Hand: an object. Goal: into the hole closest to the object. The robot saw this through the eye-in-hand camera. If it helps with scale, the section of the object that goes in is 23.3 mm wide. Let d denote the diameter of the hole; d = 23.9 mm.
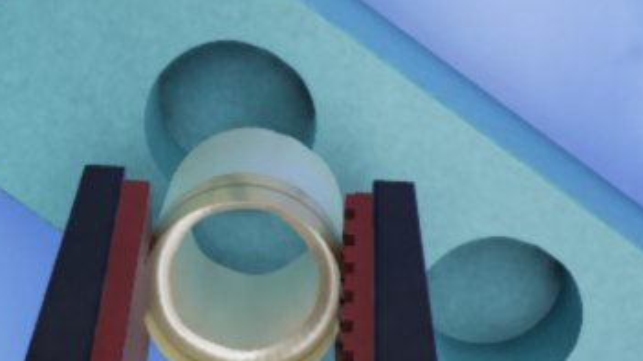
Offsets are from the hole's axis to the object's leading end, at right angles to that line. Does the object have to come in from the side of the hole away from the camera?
Yes
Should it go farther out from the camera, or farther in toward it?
Farther in toward the camera, 8 mm.
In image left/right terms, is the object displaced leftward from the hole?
No
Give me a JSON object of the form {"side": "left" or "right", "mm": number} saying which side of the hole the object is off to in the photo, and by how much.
{"side": "right", "mm": 5}
